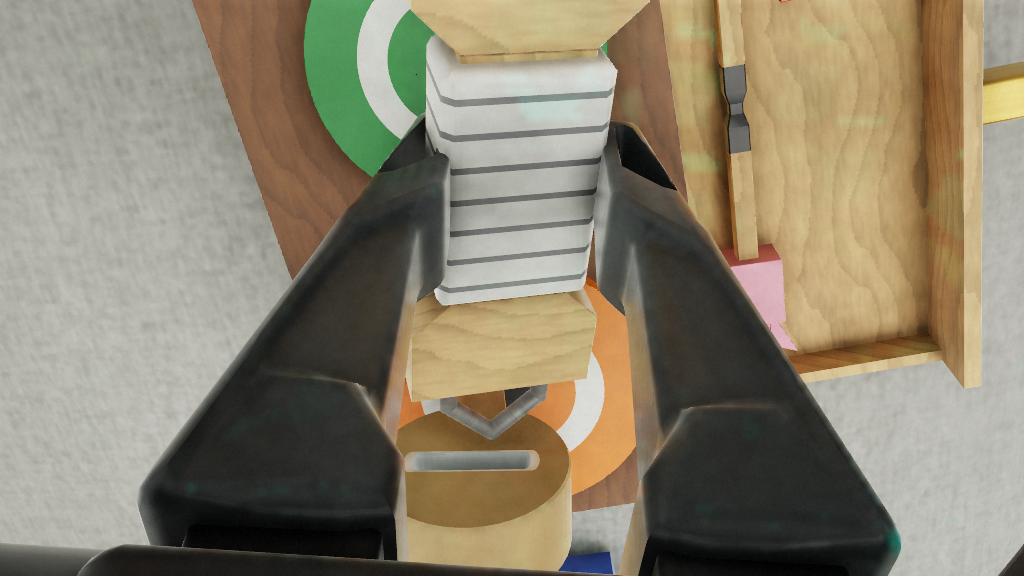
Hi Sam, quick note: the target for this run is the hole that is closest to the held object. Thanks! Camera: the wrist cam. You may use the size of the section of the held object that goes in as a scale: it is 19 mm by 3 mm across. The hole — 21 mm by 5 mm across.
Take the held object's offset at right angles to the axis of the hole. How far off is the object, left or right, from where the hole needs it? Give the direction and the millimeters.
3.8 mm right

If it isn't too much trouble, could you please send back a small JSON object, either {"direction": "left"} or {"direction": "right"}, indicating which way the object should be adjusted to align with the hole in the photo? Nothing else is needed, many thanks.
{"direction": "left"}

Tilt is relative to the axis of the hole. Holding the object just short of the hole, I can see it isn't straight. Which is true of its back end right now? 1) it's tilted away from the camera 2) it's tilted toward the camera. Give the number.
2

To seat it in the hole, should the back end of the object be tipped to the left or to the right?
left

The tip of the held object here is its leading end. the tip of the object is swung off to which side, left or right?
left

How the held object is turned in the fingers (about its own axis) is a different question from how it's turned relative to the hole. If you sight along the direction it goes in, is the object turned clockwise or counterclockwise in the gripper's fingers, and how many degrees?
Counterclockwise, 15.7 degrees

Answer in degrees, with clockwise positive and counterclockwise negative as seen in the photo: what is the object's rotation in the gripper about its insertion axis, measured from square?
-15.7°

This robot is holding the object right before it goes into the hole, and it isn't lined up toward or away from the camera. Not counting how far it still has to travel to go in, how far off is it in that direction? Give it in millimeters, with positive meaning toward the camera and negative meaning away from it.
-3.7 mm

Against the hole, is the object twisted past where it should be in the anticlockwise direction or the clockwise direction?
anticlockwise

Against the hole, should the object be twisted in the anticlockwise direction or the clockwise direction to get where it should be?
clockwise
